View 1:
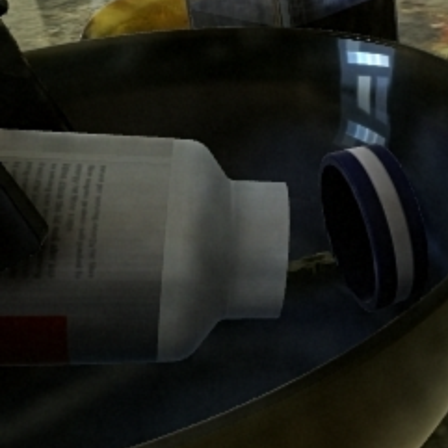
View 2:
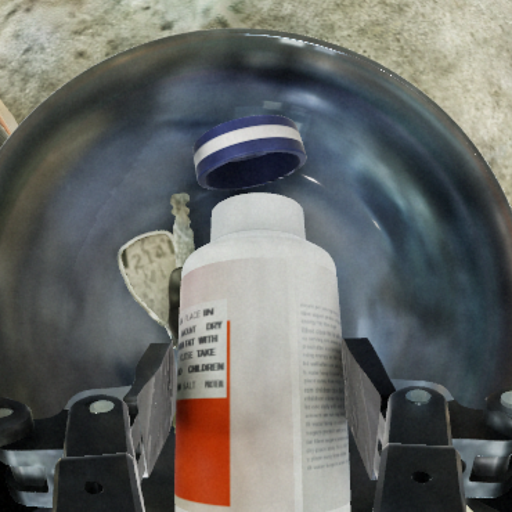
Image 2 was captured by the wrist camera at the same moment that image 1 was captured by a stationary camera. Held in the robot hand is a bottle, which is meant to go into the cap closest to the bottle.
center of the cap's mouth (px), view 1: [346, 233]
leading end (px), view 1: [280, 249]
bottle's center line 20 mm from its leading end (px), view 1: [191, 248]
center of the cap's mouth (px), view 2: [252, 172]
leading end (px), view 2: [257, 215]
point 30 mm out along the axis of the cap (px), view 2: [271, 254]
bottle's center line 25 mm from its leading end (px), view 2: [259, 284]
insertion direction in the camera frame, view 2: [-0.21, -0.93, 0.29]
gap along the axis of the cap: 15.9 mm
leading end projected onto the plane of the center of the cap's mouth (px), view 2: [247, 172]
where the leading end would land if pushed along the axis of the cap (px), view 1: [343, 229]
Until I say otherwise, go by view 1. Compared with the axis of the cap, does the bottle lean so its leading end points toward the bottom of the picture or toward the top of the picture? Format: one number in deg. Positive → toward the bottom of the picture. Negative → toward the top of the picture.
18
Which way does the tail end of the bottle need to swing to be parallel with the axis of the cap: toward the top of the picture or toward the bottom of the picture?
down
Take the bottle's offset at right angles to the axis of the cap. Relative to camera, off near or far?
Far
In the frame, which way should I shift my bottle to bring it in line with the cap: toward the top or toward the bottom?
bottom
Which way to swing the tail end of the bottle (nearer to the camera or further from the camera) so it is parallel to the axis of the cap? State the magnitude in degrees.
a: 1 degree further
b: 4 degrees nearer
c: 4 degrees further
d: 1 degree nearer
b
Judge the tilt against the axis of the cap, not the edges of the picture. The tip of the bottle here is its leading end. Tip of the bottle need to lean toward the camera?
No
